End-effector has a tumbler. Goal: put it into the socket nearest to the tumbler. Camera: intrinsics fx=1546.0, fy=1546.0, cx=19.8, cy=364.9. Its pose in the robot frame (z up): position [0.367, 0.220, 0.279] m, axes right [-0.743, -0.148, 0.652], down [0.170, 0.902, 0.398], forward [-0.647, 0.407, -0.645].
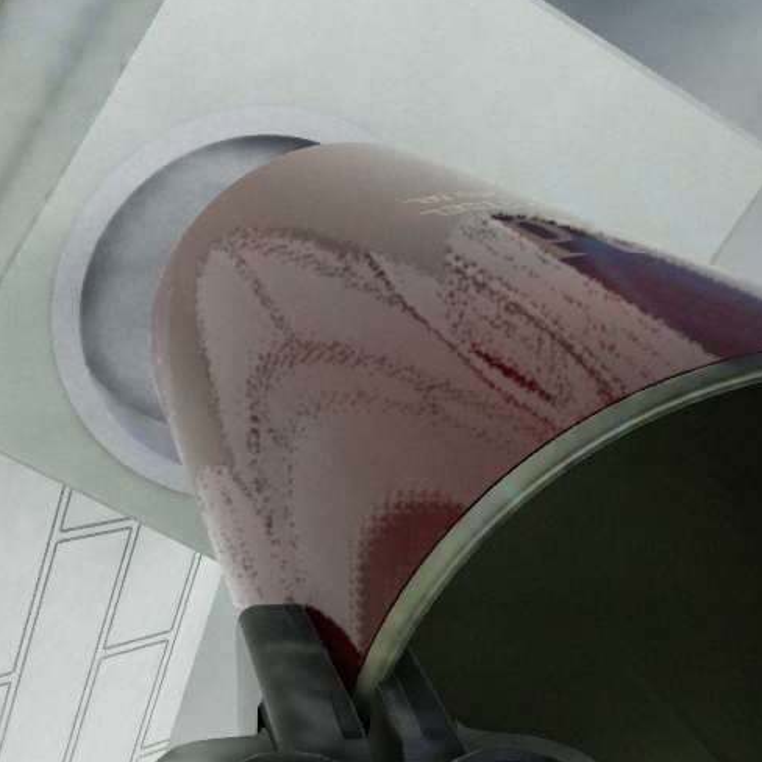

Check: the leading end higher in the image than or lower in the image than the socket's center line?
higher
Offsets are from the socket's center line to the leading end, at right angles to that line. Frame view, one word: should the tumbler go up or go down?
down
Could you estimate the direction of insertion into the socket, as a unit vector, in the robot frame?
[-0.59, 0.11, -0.80]
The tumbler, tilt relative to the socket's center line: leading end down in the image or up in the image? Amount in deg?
up, 1°
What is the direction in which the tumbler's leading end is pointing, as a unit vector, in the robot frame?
[-0.57, 0.09, -0.81]
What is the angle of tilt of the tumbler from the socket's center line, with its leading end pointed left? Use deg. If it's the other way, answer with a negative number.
+1
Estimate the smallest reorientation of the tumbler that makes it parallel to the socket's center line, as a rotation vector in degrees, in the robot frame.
[1, 1, -1]
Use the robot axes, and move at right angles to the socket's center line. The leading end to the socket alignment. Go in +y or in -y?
+y
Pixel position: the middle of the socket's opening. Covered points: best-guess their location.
[254, 311]
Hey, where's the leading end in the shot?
[331, 325]
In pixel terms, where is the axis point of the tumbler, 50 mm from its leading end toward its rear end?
[431, 427]
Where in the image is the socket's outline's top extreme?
[263, 134]
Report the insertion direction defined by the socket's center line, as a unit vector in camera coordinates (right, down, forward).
[-0.10, -0.32, 0.94]
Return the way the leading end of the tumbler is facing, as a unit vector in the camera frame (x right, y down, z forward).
[-0.12, -0.34, 0.93]
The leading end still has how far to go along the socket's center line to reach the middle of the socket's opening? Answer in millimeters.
35.6 mm
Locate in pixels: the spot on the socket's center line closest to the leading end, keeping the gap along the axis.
[302, 365]
